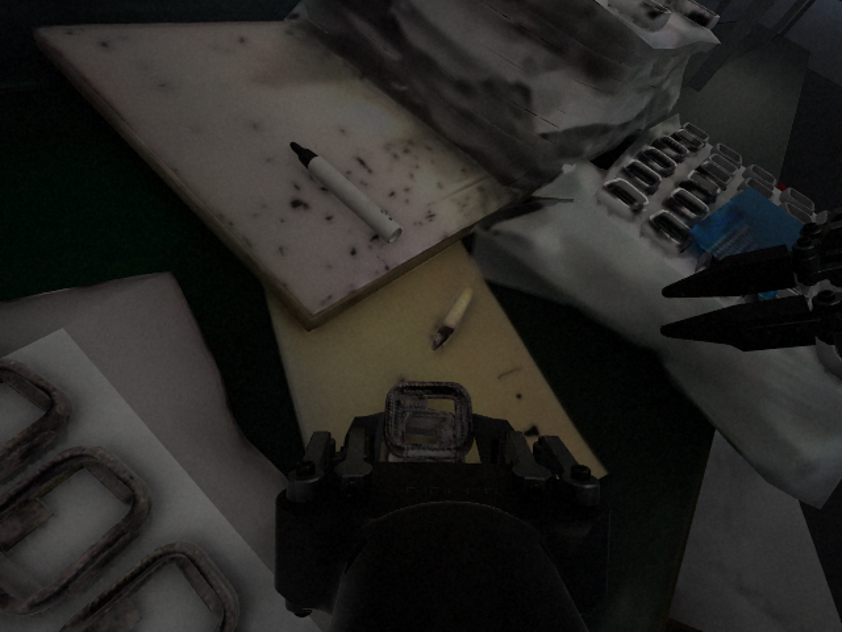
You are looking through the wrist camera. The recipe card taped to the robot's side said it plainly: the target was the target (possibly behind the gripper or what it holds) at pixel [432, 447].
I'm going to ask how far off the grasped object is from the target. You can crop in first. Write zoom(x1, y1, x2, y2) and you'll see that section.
zoom(310, 340, 490, 520)
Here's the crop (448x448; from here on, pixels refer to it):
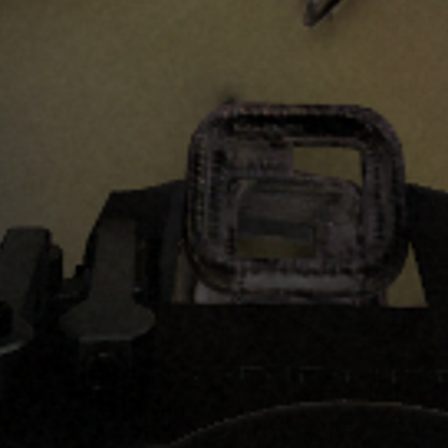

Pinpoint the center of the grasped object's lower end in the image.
(294, 206)

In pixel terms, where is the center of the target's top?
(306, 266)

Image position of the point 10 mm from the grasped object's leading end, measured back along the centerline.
(296, 186)

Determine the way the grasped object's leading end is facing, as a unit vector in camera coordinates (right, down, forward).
[-0.03, 0.64, 0.77]

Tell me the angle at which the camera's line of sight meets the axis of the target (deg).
27 deg

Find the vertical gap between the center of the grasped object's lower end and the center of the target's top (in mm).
10.8 mm

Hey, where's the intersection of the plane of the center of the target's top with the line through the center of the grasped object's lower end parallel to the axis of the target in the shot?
(280, 223)

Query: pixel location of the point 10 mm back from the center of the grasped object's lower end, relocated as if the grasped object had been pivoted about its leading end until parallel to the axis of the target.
(309, 189)

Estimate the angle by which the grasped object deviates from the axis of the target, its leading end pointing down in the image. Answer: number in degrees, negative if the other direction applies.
+2

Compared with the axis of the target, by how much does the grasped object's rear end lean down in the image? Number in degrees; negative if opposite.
-2

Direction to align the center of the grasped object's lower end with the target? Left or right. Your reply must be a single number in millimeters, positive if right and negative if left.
+6.3

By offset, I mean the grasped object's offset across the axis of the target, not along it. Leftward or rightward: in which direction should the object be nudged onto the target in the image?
Rightward

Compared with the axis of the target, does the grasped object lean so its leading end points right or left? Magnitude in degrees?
Right, 16 deg

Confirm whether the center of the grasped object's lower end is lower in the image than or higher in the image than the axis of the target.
Higher

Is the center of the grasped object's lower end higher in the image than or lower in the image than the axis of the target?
Higher

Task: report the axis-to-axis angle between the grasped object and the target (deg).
16 deg
